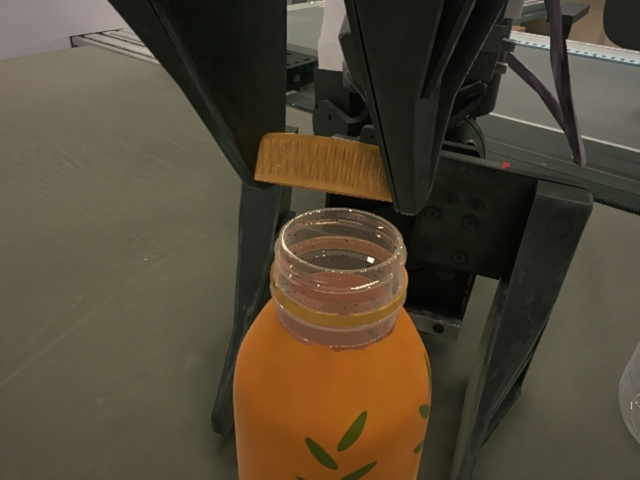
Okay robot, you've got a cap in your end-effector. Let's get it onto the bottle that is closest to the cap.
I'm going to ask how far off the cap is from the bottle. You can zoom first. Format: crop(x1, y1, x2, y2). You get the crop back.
crop(210, 70, 470, 330)
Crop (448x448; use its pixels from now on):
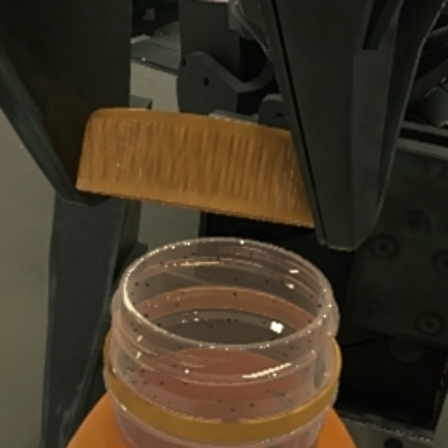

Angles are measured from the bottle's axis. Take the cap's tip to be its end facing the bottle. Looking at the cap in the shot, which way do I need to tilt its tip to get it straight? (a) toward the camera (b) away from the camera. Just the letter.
b

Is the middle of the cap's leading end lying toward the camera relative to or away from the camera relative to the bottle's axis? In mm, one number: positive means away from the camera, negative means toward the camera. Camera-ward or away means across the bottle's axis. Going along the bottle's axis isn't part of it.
1

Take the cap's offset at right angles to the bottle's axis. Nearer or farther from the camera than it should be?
farther

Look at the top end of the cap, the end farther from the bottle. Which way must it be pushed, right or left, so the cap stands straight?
Left

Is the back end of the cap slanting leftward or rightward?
It slants rightward.

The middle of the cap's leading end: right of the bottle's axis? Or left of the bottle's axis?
left

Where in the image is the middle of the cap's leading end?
(206, 209)

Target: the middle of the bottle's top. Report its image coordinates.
(226, 288)

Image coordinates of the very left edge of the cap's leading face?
(77, 189)

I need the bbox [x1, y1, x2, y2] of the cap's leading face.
[76, 188, 336, 229]

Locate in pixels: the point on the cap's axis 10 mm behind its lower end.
(216, 144)

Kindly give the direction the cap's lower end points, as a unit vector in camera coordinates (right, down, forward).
[-0.15, 0.99, 0.07]

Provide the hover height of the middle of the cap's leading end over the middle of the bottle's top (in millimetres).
13 mm

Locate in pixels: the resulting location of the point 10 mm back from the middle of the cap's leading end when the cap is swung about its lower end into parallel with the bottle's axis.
(209, 149)

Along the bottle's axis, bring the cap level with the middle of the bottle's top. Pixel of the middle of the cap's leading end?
(203, 284)
